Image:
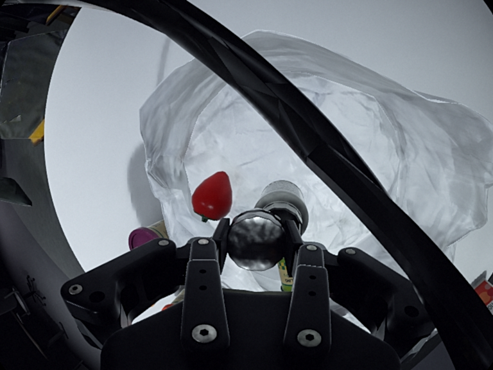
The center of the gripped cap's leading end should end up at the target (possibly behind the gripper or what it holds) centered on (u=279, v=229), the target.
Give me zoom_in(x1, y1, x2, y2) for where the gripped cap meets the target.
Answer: zoom_in(180, 160, 340, 320)
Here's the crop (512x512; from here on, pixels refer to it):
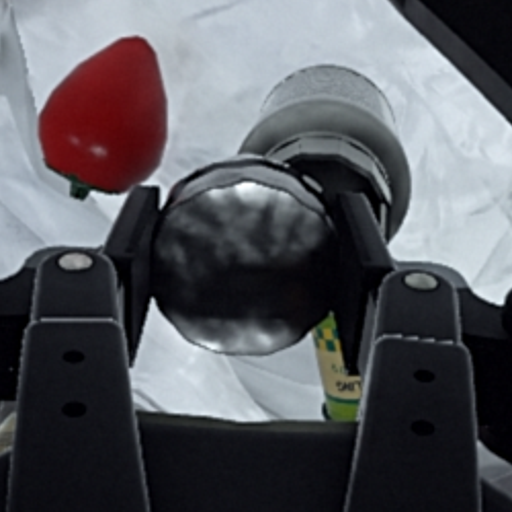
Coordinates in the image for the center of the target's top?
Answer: (317, 223)
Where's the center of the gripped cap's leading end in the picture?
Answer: (245, 244)
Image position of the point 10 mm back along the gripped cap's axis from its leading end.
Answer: (244, 263)
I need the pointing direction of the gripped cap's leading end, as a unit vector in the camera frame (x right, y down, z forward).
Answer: [0.07, -0.16, 0.99]
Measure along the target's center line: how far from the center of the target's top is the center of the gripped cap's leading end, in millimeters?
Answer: 10 mm
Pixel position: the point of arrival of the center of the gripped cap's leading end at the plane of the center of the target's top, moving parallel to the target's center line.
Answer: (251, 227)
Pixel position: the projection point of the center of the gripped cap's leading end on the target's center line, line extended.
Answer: (315, 241)
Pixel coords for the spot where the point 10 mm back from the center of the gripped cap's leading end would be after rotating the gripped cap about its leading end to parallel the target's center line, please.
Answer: (238, 264)
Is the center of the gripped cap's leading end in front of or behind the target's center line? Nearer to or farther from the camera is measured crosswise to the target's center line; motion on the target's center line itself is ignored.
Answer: Behind
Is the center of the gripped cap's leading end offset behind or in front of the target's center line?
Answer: Behind
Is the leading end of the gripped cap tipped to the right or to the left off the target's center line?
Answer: Left
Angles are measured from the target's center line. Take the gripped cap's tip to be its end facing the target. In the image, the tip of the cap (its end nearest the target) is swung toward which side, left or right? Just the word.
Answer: left
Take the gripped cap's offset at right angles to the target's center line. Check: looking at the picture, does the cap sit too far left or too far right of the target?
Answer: Too far left
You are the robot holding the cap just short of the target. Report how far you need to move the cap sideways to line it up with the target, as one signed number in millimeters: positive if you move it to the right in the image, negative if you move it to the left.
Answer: +14 mm
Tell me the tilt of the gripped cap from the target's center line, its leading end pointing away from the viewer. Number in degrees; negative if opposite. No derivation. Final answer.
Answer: 3
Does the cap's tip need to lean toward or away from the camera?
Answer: It needs to lean toward the camera.
